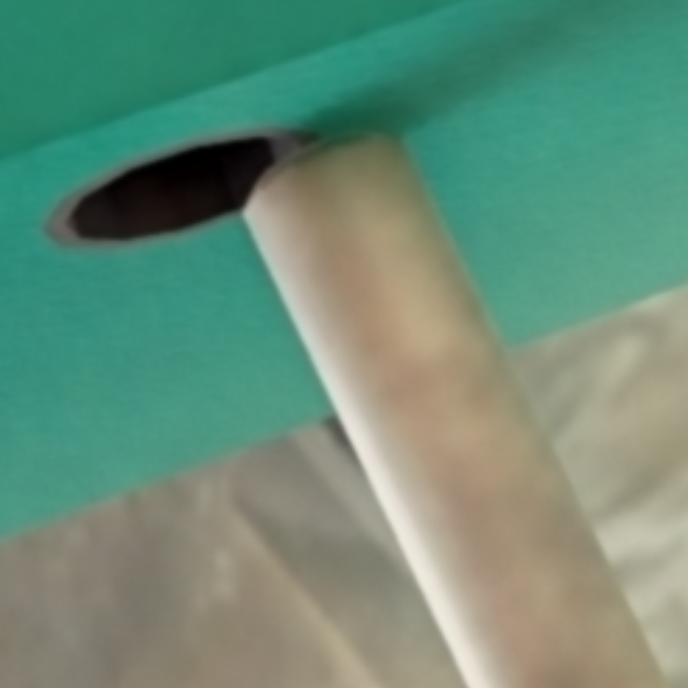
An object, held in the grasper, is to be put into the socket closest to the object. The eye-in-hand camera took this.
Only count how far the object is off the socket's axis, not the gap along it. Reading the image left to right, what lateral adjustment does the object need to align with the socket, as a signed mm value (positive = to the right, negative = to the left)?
-7.2 mm
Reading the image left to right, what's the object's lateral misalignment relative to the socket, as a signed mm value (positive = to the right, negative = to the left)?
+7.2 mm
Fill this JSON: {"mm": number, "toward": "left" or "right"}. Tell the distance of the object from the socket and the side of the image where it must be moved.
{"mm": 7.2, "toward": "left"}
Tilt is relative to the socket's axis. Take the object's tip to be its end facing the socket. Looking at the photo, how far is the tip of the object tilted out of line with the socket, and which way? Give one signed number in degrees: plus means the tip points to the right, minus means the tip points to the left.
-4°
